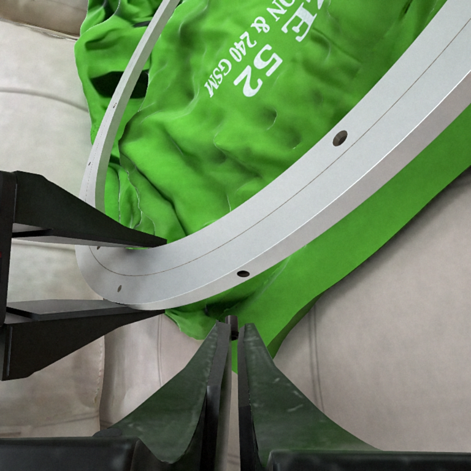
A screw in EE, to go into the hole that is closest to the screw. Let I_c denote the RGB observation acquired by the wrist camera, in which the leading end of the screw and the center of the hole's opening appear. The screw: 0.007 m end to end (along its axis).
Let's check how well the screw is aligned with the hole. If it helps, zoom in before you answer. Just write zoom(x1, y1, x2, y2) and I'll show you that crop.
zoom(170, 250, 270, 350)
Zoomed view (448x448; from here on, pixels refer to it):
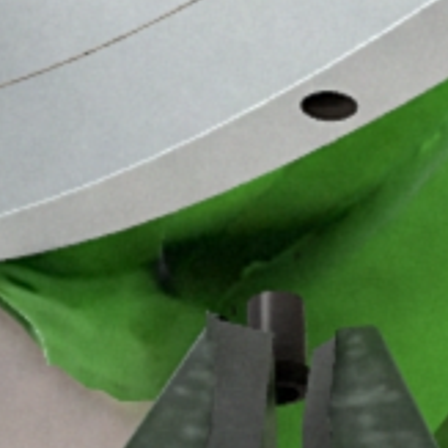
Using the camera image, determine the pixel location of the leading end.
(275, 304)
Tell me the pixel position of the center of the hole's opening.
(329, 106)
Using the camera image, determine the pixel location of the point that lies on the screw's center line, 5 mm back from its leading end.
(278, 367)
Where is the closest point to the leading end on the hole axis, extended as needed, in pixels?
(322, 295)
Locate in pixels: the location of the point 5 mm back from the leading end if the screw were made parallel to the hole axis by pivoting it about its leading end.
(272, 367)
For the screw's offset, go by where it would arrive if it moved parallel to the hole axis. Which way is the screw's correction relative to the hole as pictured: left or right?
Right
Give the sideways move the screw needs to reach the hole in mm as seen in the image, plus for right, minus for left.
+3.3 mm
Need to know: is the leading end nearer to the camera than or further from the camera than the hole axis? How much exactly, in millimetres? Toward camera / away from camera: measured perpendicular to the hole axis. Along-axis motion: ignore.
Further, 1.7 mm
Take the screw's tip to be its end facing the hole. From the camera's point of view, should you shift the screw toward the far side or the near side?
The near side
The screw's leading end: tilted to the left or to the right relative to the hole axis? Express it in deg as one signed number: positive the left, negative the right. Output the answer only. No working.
4.7
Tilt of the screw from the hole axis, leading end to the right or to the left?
Left
